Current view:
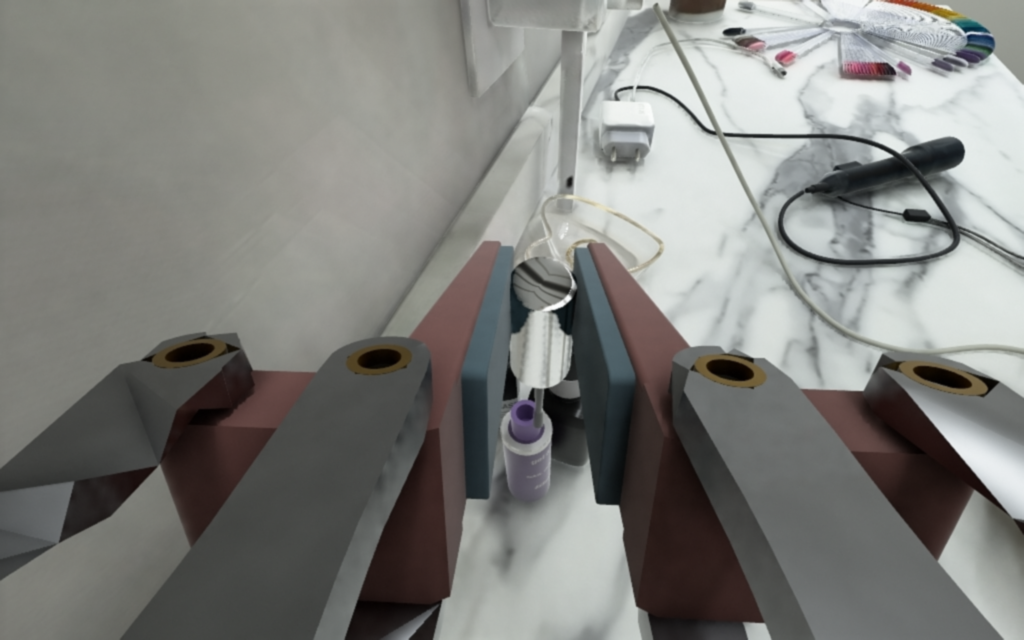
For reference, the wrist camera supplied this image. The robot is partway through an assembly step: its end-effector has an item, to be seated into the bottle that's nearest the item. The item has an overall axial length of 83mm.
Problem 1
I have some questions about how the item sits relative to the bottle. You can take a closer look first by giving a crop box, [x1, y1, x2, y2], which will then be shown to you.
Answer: [480, 350, 600, 470]
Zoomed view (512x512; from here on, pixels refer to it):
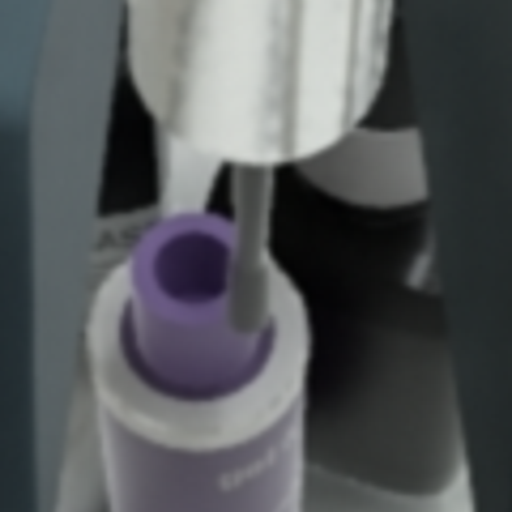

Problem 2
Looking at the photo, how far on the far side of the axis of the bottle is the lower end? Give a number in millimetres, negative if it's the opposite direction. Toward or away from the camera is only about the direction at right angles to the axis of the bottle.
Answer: -5.4

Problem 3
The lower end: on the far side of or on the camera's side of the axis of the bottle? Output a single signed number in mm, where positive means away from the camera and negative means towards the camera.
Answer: -5.4

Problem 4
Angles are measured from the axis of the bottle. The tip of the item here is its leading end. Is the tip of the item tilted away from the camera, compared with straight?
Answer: Yes

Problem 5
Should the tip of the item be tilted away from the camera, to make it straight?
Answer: No

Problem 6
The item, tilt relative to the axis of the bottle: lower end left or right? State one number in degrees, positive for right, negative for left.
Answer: -1

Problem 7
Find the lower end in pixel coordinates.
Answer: (248, 312)

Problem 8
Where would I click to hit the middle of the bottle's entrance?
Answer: (194, 267)

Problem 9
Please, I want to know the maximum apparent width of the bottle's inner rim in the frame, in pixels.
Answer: 83 px

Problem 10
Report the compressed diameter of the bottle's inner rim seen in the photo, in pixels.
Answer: 72 px

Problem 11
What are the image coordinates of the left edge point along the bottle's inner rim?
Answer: (152, 268)

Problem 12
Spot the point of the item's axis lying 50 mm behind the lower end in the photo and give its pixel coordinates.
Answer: (257, 31)

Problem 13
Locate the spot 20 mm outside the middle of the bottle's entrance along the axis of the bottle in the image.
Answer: (188, 136)

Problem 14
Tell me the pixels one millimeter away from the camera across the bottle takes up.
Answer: 10.1

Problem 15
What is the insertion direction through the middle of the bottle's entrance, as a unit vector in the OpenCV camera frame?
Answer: [0.05, 0.67, 0.74]

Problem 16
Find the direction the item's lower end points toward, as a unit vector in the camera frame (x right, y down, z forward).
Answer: [0.04, 0.54, 0.84]

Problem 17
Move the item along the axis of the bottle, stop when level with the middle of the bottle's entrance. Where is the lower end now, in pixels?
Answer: (248, 322)
